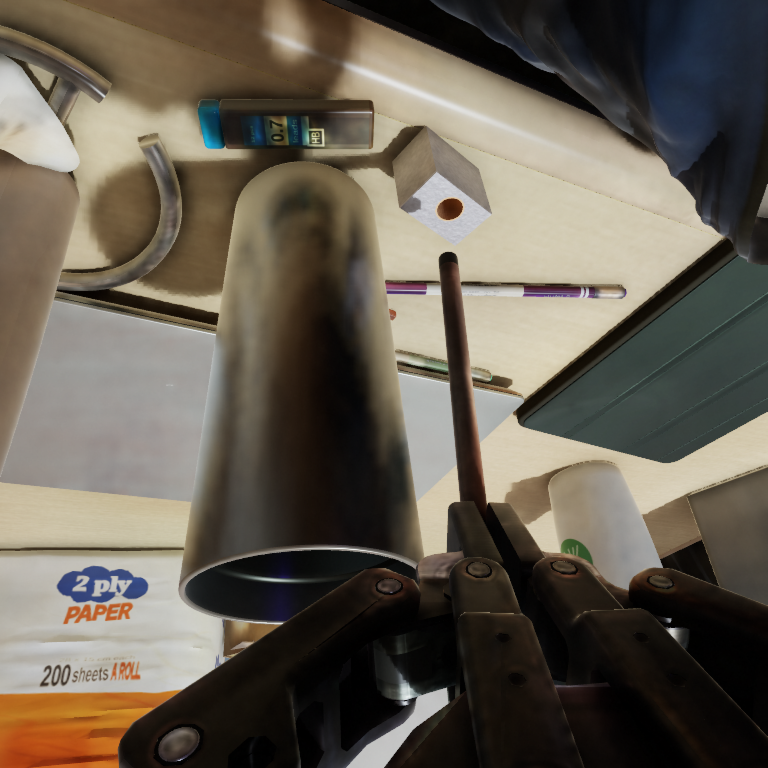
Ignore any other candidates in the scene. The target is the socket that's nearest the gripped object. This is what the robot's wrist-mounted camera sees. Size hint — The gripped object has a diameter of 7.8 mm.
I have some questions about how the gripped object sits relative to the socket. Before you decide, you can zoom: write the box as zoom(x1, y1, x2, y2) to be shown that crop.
zoom(360, 140, 540, 320)
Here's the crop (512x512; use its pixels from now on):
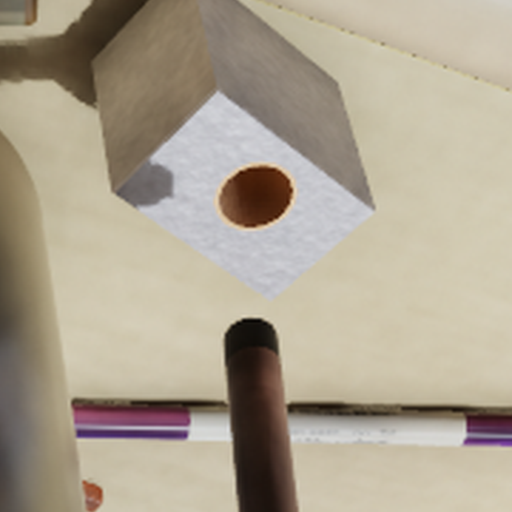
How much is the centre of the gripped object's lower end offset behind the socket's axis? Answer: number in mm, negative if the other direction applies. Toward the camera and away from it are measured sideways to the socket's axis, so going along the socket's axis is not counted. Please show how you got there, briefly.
Leading end at [249, 334], socket at [255, 197]
Gap along the axis ≈ 35.6 mm
Pushed straight in, it lands at [216, 179]
Its miss has a component of 27.5 px toward the viewer
Scale that way ≈ 5.2 px/mm
Offset = 27.5 / 5.2 = 5.3 mm
=> -5.3
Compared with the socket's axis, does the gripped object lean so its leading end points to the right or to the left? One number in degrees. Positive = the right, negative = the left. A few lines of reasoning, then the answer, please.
Leading end at [249, 334]
30 mm back along its center line: [266, 490]
If it were straight, that would be at [282, 488]
The difference has a component of 16.5 px to the left
At about 7.64 px/mm, that's 16.5 / 7.64 = 2.2 mm
Its back end leans asin(2.2 / 30) = 4° that way, so its leading end points to the right
=> 4
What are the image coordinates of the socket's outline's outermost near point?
[249, 167]
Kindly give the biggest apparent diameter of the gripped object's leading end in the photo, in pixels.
55
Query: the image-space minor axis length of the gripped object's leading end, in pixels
41
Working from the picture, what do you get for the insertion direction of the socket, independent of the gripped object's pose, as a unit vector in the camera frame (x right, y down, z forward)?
[-0.08, -0.81, 0.59]
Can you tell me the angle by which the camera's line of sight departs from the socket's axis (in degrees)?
39
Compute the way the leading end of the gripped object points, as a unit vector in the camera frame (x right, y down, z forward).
[-0.01, -0.81, 0.58]
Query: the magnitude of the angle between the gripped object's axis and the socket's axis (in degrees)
4
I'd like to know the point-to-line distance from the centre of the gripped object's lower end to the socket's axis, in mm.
7.5
